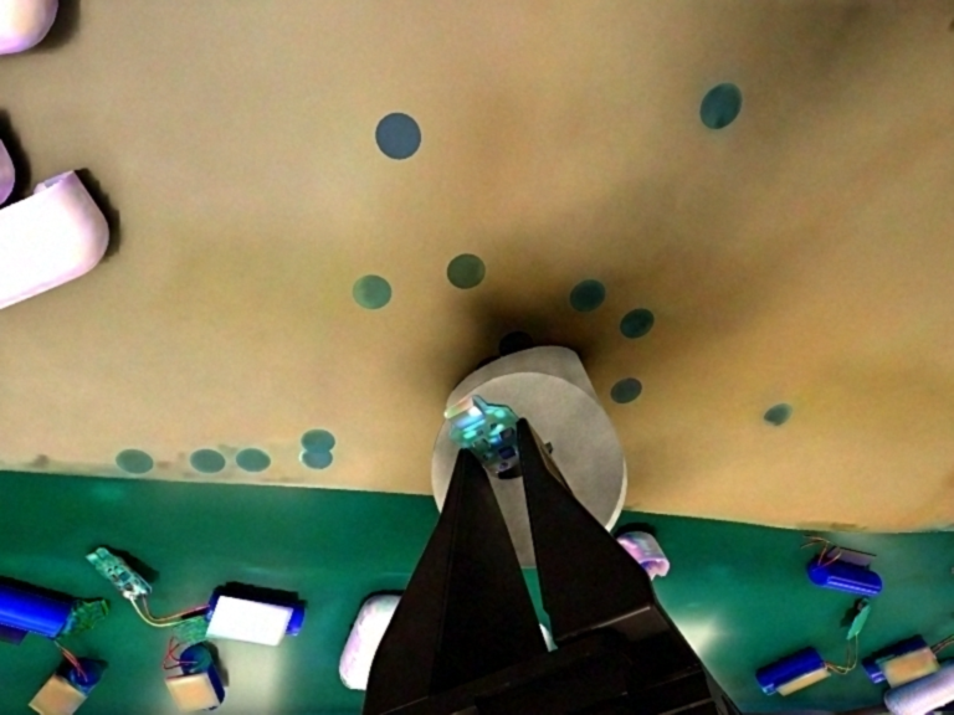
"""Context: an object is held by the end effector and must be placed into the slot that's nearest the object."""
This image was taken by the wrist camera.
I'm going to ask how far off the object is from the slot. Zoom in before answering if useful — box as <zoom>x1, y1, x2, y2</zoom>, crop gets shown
<zoom>400, 330, 620, 550</zoom>
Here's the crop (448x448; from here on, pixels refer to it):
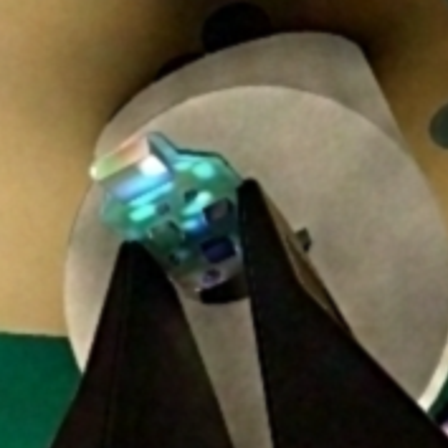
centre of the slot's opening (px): (249, 274)
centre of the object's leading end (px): (245, 270)
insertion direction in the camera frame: [0.27, 0.29, 0.92]
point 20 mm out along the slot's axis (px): (225, 259)
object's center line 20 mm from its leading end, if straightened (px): (217, 253)
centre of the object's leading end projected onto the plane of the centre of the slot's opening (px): (267, 284)
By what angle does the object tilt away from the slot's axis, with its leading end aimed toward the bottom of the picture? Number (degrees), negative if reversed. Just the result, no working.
18
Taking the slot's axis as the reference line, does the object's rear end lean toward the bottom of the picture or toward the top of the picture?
up
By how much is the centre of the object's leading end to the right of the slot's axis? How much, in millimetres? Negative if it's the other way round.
3.3
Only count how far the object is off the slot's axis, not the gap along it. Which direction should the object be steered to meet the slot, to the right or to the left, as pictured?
It should be steered to the left.
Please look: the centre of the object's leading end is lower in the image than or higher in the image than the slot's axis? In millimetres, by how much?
1.9 mm lower
